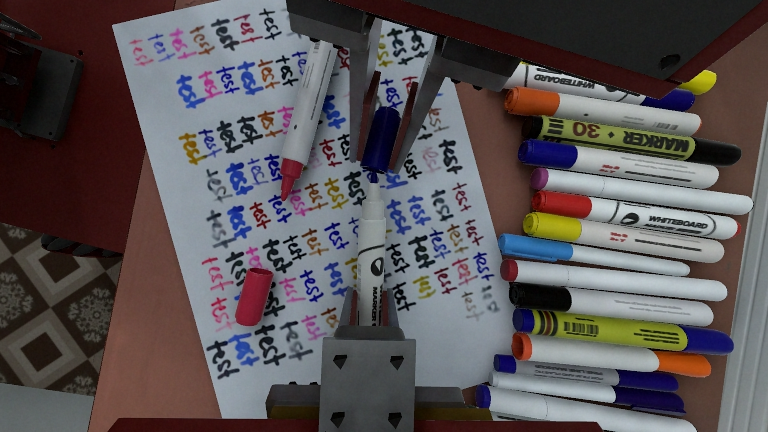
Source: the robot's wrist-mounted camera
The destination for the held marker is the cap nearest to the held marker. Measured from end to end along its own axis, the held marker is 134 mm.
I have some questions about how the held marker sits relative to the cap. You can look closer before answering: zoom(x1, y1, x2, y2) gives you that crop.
zoom(320, 140, 420, 240)
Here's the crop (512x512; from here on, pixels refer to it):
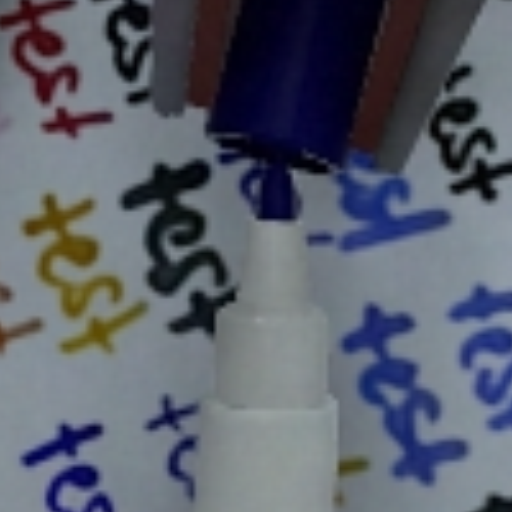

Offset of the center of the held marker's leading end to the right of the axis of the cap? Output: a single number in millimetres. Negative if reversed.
0.6

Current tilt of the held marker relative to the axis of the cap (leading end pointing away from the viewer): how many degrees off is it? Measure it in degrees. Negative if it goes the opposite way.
-11

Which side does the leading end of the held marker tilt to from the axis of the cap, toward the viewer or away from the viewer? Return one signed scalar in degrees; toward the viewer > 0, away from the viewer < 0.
11

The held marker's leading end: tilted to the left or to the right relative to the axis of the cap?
left

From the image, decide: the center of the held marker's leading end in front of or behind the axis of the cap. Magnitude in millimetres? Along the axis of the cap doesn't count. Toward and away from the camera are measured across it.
Hard to tell from this view: somewhere between 4.0 mm in front and 11.0 mm behind. A closer look or another angle would help.
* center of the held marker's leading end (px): (278, 157)
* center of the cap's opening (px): (273, 154)
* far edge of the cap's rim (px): (271, 163)
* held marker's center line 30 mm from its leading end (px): (268, 425)
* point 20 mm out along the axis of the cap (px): (226, 330)
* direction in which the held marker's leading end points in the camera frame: [0.05, -0.98, -0.19]

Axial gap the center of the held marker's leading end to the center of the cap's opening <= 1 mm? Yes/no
yes
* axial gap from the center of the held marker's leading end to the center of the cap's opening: 0.3 mm
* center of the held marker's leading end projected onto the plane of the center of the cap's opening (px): (279, 155)
